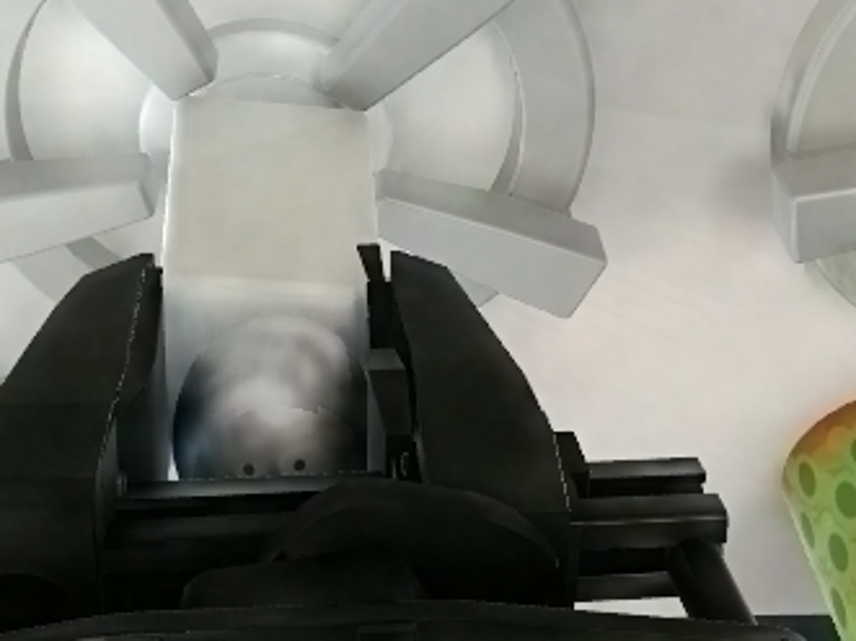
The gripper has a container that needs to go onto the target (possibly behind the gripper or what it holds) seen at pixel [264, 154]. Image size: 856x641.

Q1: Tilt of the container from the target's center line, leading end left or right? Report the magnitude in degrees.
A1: 2° left
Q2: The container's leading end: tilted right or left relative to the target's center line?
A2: Left
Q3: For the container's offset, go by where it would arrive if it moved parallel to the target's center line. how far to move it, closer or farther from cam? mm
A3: farther, 3.2 mm
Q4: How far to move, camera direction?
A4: 3.2 mm away from the camera.
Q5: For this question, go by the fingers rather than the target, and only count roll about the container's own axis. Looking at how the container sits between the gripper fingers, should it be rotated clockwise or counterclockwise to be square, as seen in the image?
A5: Counterclockwise
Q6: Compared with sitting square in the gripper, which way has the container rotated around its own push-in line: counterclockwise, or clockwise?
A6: It has rotated clockwise, by 7 degrees.
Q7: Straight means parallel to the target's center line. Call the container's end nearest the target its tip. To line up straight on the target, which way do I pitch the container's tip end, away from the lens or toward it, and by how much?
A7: Toward the lens, 13°
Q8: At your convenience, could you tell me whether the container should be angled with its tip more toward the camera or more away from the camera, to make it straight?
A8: Toward
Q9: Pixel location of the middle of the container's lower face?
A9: [263, 189]
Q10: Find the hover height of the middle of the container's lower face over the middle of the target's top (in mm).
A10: 14.6
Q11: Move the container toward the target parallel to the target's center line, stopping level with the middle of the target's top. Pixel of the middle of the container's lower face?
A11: [268, 141]
